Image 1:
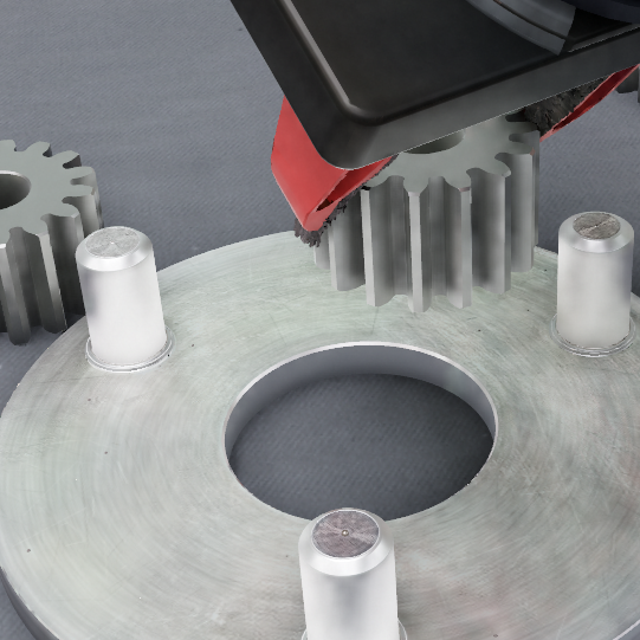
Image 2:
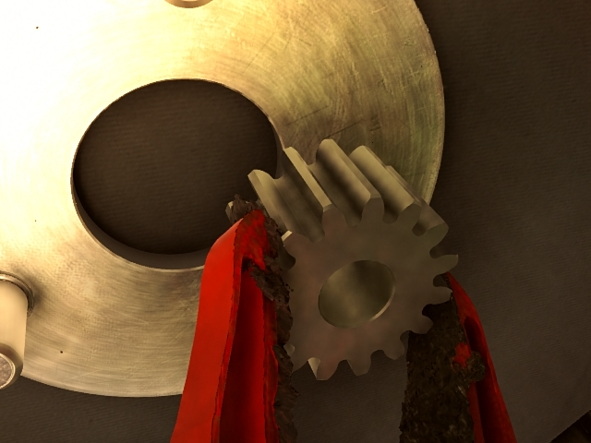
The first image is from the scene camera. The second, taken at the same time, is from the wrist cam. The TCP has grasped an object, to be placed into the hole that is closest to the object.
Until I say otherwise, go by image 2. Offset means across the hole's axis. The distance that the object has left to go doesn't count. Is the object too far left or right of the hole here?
right

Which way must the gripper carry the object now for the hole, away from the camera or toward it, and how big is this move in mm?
Toward the camera, 10.1 mm.

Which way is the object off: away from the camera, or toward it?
away

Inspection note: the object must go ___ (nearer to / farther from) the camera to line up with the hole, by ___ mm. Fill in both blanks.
Nearer to, 10.1 mm
